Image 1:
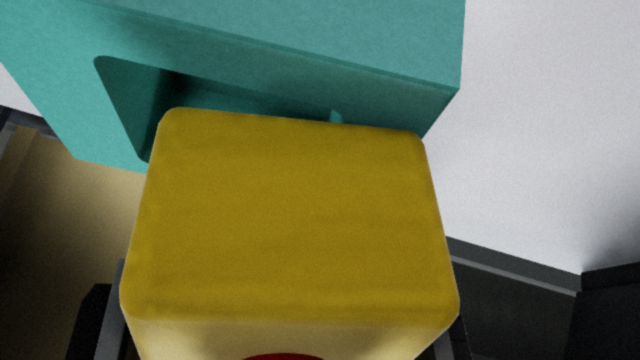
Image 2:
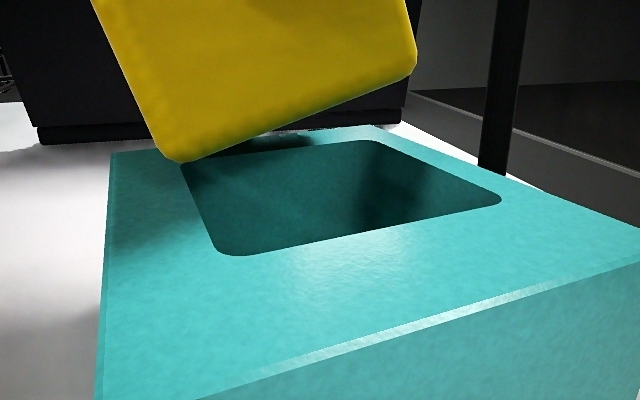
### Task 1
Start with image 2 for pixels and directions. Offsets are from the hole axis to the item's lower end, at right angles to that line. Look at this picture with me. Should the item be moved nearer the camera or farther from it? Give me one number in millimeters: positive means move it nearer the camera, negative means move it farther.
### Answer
+20 mm
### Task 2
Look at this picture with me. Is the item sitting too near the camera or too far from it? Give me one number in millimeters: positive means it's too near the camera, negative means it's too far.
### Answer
-20 mm
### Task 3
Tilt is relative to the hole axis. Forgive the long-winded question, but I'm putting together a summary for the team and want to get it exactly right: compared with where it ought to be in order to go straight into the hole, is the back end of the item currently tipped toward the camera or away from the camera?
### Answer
Away
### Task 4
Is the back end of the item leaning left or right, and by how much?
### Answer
Left, 17°
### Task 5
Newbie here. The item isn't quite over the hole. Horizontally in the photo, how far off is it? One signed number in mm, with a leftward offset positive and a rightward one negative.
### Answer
+13 mm
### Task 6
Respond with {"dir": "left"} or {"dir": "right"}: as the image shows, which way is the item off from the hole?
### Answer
{"dir": "left"}
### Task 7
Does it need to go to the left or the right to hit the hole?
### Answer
right
